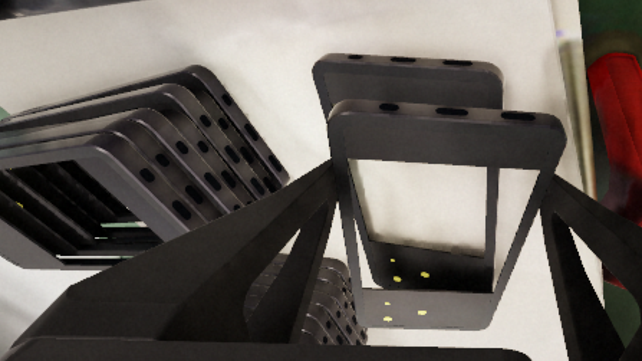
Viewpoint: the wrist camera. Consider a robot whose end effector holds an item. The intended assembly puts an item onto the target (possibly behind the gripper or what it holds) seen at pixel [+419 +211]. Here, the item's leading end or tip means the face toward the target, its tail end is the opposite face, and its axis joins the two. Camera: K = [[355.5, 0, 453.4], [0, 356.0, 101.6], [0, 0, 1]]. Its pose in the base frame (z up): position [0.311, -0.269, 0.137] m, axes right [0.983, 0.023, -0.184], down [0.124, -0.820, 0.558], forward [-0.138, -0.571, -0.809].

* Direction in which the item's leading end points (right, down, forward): [-0.01, -0.62, 0.78]
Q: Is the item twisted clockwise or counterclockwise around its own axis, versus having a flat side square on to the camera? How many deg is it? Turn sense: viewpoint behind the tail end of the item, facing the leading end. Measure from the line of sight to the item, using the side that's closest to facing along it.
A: 3° clockwise
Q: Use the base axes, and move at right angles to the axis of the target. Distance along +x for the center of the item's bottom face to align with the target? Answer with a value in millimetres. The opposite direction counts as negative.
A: -10.6
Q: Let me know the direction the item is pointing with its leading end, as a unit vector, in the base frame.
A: [-0.20, 0.06, -0.98]
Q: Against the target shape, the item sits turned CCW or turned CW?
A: CW
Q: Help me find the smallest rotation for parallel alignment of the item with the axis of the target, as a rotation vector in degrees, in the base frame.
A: [-4, -11, 0]
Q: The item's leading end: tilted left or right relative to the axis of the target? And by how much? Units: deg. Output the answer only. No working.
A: 12° left
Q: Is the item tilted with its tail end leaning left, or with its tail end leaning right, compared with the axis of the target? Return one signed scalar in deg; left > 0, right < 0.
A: -12
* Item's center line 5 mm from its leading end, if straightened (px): (431, 253)
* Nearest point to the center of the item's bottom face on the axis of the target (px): (410, 238)
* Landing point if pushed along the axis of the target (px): (440, 215)
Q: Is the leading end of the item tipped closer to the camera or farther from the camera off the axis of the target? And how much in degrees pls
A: 1° closer
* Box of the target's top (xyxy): [304, 58, 505, 308]
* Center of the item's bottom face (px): (433, 243)
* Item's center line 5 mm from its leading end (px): (433, 254)
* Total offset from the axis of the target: 10.7 mm
